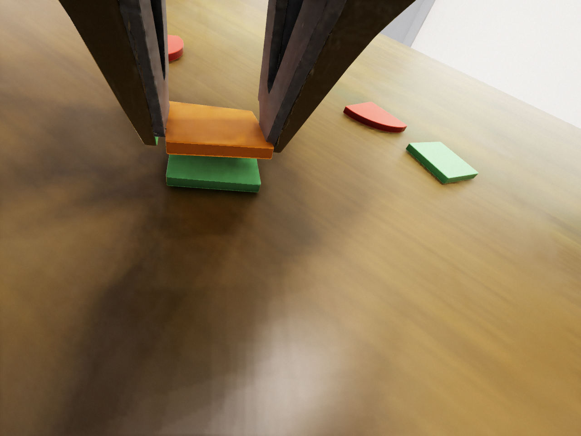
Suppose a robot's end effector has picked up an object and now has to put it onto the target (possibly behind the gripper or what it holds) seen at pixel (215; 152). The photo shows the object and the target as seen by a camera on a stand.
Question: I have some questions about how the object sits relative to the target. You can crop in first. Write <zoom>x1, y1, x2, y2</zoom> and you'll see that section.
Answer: <zoom>130, 70, 300, 240</zoom>
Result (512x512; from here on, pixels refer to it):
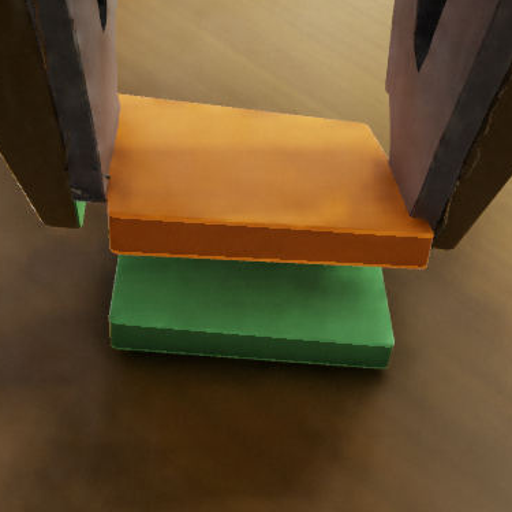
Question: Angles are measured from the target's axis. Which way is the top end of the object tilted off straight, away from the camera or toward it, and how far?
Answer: Away from the camera, 8 degrees
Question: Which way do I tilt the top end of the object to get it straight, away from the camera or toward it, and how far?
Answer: Toward the camera, 8 degrees
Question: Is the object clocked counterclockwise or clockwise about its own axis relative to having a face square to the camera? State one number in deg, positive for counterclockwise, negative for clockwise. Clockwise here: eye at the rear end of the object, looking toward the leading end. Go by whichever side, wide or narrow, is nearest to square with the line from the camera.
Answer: +9
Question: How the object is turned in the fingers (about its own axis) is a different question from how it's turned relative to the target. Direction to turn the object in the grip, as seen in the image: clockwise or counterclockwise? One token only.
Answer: clockwise
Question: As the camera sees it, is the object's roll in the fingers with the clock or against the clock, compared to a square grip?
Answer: against the clock
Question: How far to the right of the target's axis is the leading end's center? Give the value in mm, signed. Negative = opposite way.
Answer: -0.3
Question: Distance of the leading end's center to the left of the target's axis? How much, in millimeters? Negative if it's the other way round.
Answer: +0.3
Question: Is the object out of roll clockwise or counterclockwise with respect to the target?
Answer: Counterclockwise
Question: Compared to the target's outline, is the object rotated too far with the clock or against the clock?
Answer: against
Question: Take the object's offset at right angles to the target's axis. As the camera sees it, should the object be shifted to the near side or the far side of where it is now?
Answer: the far side
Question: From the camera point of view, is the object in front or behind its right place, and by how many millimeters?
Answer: In front, 2.7 mm
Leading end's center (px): [259, 195]
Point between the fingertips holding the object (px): [261, 189]
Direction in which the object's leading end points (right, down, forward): [-0.23, 0.76, 0.61]
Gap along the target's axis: 7.8 mm
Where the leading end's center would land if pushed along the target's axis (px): [253, 266]
